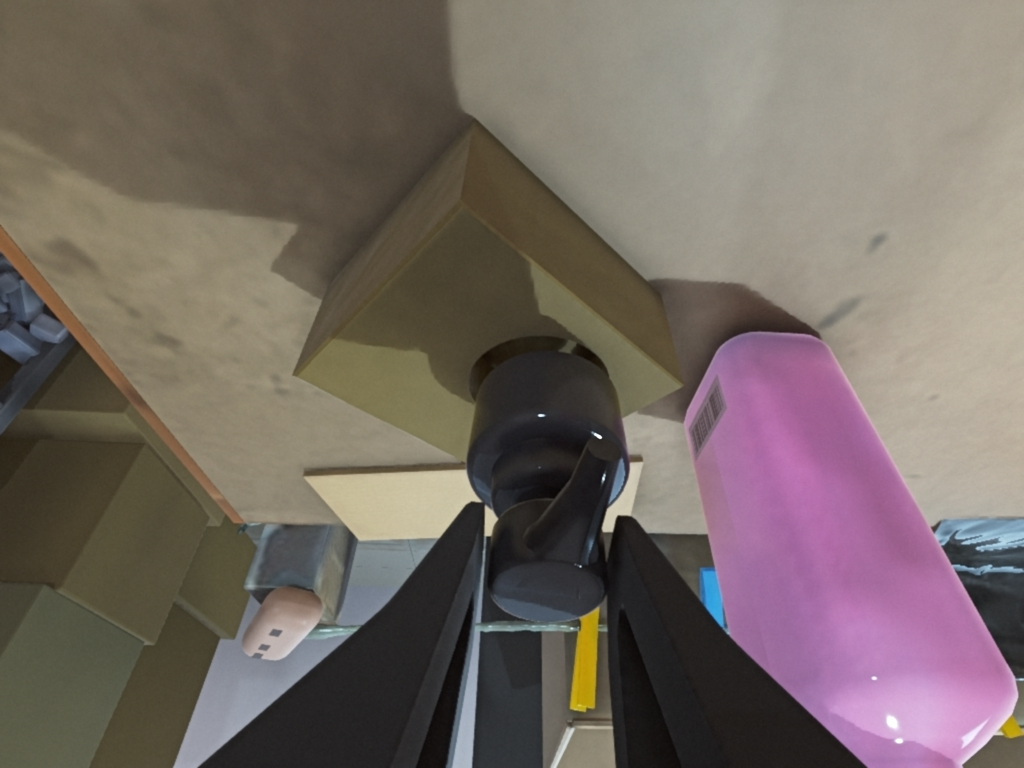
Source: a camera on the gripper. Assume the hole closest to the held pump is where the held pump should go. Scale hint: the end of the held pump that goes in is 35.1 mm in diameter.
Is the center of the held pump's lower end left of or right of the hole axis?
Right
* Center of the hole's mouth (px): (538, 386)
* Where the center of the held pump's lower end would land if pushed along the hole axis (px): (546, 386)
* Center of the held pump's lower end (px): (546, 410)
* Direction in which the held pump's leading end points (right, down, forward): [0.05, -0.60, 0.80]
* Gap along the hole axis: 8 mm

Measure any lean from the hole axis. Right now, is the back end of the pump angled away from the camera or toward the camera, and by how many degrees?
Toward the camera, 12 degrees

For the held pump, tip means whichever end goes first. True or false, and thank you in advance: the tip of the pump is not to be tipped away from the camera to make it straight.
True
